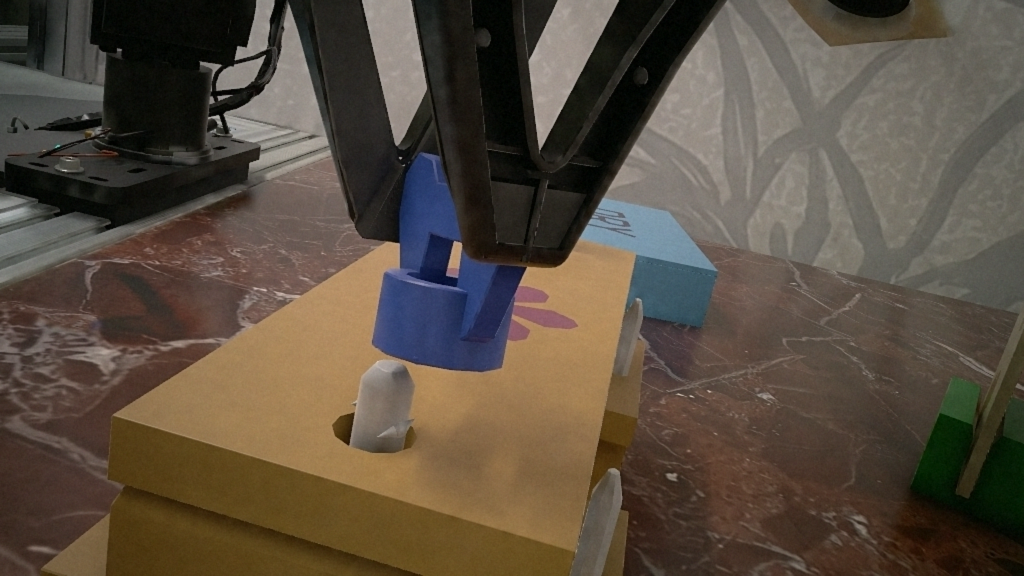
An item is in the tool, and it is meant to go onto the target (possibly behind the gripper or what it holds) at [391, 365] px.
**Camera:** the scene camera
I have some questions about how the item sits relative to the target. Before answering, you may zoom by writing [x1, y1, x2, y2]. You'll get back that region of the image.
[270, 150, 520, 400]
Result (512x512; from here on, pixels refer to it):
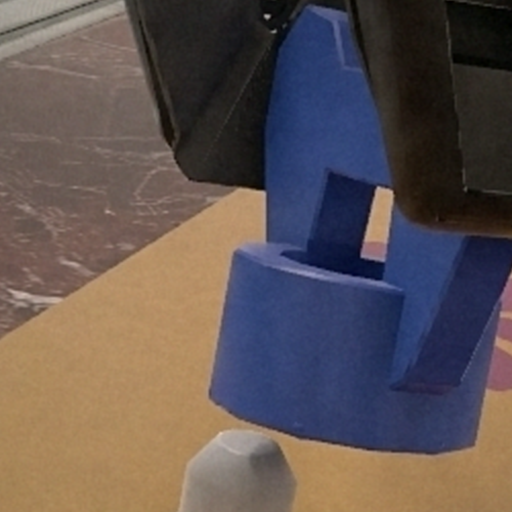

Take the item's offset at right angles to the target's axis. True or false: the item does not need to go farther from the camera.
False

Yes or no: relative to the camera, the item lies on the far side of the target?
No
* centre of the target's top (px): [248, 440]
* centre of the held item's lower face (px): [343, 421]
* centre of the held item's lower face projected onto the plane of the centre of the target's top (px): [330, 484]
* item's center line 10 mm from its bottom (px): [365, 297]
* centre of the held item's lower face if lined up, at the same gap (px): [260, 378]
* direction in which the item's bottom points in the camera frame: [-0.19, 0.98, 0.10]
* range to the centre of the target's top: 14.6 cm
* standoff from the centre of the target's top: 5.6 mm

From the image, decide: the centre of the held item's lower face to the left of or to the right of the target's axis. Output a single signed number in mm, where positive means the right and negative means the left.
7.2

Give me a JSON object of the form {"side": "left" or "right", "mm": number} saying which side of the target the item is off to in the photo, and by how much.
{"side": "right", "mm": 7.2}

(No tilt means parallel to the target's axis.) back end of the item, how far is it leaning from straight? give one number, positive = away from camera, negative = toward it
+11.1°
